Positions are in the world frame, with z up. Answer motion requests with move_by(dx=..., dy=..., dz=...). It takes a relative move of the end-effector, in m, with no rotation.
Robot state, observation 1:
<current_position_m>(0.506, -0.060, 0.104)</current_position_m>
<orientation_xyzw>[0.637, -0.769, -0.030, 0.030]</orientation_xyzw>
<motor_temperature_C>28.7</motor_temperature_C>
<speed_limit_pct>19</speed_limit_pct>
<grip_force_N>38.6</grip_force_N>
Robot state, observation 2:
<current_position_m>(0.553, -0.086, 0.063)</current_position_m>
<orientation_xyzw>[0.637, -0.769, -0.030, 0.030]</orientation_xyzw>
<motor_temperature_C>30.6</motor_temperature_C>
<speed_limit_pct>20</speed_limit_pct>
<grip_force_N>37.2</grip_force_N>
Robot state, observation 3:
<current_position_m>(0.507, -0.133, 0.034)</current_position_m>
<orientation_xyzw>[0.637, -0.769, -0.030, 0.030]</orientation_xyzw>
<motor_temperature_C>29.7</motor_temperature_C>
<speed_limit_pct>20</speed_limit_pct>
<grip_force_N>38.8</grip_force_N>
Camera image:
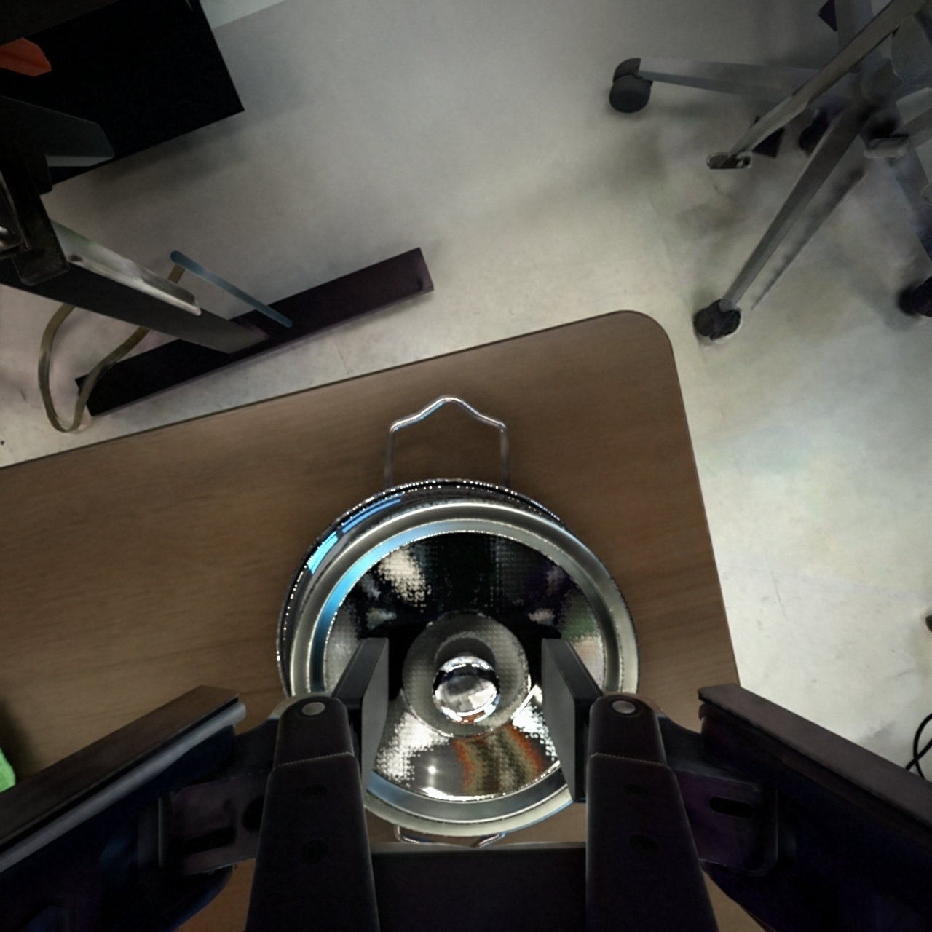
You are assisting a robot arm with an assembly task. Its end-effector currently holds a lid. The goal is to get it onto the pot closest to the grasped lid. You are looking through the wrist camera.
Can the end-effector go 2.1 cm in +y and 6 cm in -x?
move_by(dx=-0.060, dy=0.021, dz=0.000)
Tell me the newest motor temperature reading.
29.7 C
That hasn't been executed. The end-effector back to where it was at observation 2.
move_by(dx=0.046, dy=0.047, dz=0.029)
